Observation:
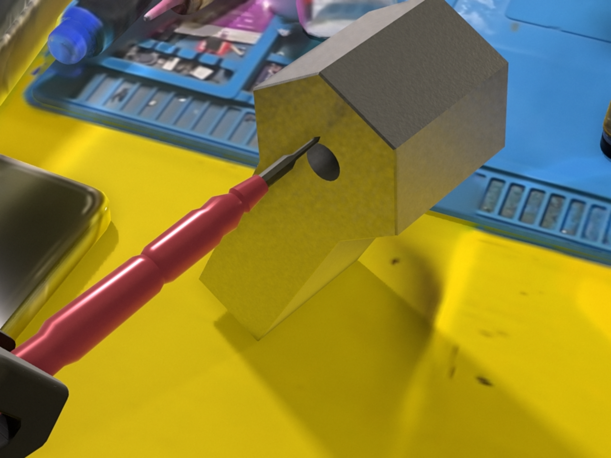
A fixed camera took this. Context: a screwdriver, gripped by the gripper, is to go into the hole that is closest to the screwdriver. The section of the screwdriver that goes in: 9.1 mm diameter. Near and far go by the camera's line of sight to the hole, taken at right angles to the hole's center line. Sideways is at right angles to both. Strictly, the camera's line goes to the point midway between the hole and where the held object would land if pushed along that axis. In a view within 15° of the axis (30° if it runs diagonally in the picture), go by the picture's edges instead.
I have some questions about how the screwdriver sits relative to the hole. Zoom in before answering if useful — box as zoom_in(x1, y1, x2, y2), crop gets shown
zoom_in(210, 40, 380, 210)
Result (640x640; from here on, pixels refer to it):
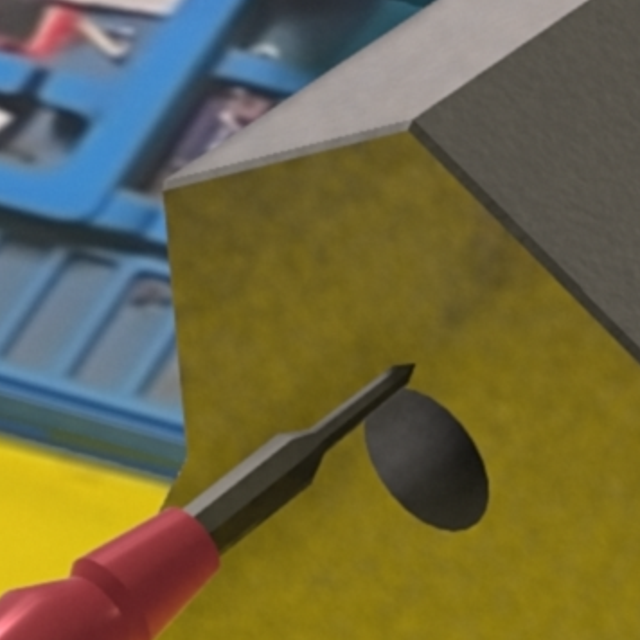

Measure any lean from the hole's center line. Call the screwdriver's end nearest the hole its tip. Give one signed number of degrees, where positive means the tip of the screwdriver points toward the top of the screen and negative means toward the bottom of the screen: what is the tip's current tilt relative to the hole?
2

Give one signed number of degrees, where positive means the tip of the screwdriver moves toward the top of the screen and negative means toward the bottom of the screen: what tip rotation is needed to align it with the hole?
-2

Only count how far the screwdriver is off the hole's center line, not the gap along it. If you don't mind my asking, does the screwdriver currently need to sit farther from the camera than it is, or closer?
farther

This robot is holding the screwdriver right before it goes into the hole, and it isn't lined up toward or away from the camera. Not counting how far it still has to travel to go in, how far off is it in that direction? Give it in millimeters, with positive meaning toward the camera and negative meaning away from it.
+7.2 mm

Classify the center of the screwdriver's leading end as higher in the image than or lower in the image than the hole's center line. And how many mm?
5.4 mm higher

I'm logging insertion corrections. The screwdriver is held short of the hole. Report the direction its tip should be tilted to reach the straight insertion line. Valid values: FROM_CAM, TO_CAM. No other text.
FROM_CAM

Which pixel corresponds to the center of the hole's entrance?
[426, 460]

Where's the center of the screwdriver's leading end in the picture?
[416, 362]

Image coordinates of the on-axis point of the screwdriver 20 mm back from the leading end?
[191, 540]

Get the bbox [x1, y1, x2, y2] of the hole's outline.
[363, 387, 489, 531]

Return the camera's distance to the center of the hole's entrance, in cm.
33.6 cm

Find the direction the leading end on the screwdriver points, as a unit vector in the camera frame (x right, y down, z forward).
[0.70, -0.58, 0.42]

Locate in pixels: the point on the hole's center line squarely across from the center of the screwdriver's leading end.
[411, 471]

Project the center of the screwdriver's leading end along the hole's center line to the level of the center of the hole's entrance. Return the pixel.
[432, 351]

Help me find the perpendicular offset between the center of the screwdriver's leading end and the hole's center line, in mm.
9.0
